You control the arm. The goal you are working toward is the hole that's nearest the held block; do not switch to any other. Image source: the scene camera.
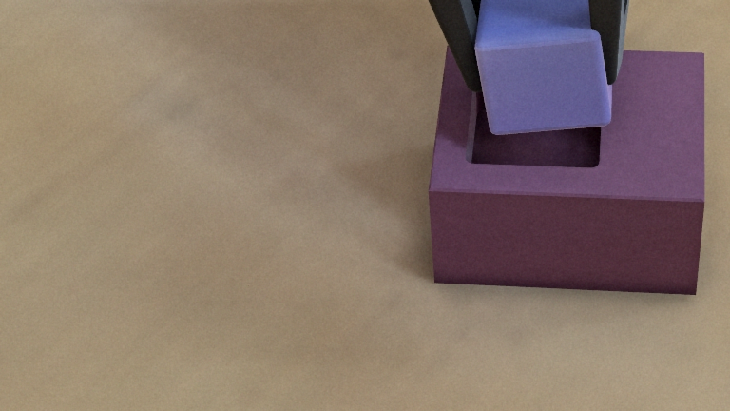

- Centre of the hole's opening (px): (535, 115)
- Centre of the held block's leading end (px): (553, 96)
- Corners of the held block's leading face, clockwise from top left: (498, 66), (613, 55), (611, 128), (490, 138)
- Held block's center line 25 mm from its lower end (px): (539, 8)
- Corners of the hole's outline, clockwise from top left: (475, 65), (603, 69), (599, 168), (464, 163)
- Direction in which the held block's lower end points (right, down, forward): [0.19, 0.78, 0.59]
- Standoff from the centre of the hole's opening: 8 mm
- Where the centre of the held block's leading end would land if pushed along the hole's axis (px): (553, 120)
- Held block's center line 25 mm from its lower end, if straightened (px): (553, 18)
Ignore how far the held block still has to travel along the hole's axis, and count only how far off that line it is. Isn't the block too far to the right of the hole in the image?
Yes
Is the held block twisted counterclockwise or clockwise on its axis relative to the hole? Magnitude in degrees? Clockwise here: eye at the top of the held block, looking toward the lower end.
Counterclockwise, 1°
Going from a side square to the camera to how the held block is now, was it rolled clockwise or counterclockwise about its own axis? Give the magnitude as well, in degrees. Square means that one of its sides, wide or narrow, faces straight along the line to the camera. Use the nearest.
Clockwise, 7°
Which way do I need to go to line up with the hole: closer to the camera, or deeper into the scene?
Deeper into the scene.
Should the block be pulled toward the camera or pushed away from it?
pushed
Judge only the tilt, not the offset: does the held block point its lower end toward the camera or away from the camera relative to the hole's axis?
Toward
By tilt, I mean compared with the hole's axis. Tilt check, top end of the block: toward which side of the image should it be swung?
Right
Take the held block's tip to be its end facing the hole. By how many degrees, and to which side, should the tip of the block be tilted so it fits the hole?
8° to the left
